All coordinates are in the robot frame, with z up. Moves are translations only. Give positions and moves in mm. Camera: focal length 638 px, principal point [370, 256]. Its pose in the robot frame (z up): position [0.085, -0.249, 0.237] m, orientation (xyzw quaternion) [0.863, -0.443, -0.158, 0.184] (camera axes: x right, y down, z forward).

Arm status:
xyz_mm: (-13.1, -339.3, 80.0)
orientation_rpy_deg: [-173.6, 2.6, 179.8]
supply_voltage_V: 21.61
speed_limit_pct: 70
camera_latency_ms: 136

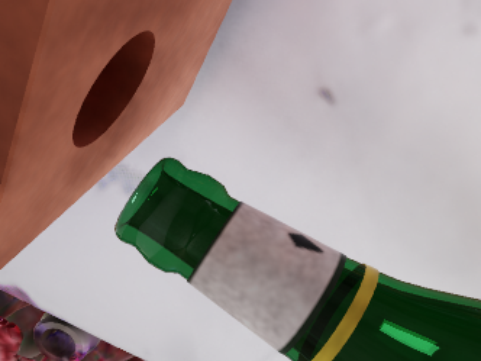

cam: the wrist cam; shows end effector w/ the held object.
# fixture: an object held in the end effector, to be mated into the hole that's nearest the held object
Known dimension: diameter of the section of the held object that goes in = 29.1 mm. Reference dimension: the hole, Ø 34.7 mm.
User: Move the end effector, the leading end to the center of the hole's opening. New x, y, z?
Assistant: (8.2, -321.5, 78.3)
